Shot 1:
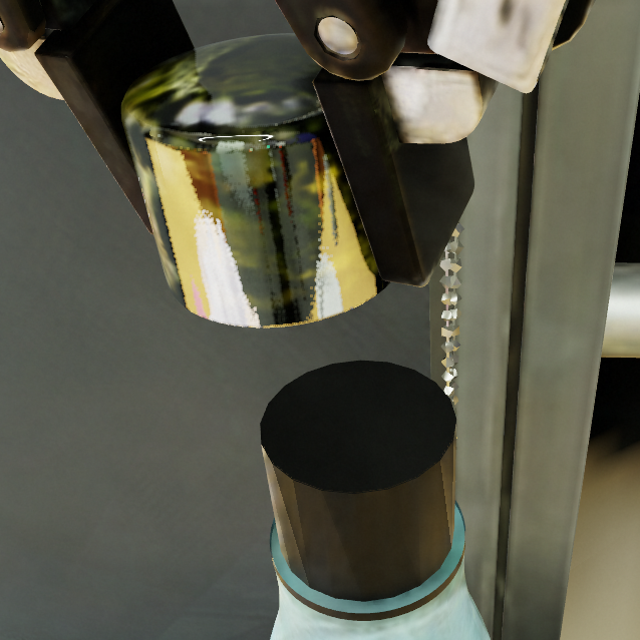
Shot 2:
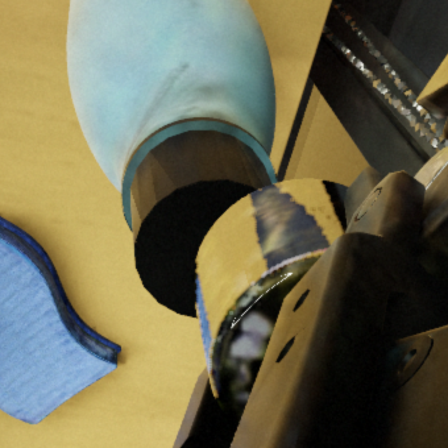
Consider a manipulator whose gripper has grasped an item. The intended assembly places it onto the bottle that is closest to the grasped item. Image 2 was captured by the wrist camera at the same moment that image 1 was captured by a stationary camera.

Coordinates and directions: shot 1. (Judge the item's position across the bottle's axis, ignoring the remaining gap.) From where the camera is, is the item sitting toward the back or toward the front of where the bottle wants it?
back

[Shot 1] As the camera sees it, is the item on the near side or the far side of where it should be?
the far side

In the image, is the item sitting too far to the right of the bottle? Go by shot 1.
No
